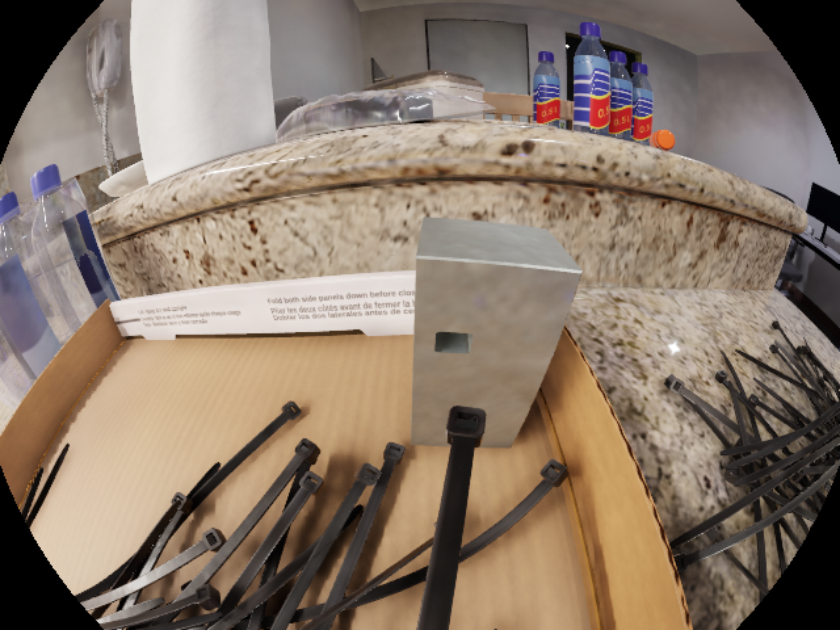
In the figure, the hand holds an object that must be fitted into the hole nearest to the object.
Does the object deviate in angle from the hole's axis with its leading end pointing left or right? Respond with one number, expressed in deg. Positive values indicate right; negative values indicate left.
0

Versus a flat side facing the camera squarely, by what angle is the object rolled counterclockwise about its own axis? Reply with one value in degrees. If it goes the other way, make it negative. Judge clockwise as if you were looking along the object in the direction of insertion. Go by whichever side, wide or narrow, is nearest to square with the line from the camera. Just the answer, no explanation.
-6

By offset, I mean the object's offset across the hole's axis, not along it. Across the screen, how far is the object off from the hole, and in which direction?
2.3 mm to the right

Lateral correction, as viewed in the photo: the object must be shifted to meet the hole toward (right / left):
Left

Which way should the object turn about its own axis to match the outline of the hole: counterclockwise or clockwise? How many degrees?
4° clockwise

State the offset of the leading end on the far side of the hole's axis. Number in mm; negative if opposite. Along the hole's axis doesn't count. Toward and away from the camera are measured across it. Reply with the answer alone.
-2.0

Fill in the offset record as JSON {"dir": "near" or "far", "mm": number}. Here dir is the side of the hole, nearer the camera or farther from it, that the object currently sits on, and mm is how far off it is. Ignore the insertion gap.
{"dir": "near", "mm": 2.0}

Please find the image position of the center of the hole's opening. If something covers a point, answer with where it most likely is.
(453, 343)

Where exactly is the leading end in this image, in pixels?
(466, 411)

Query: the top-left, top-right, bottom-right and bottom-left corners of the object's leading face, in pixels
(449, 403), (484, 403), (481, 417), (448, 418)

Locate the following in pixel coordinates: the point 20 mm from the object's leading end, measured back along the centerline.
(469, 500)

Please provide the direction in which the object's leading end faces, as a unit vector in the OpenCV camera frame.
[0.06, -0.57, 0.82]

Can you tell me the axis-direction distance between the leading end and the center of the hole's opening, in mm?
24.7

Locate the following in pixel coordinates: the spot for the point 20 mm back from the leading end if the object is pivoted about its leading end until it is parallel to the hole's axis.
(469, 500)

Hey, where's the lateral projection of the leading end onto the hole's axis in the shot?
(455, 417)

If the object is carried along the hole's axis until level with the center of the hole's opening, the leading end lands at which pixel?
(461, 336)

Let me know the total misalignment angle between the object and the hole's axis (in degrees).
0
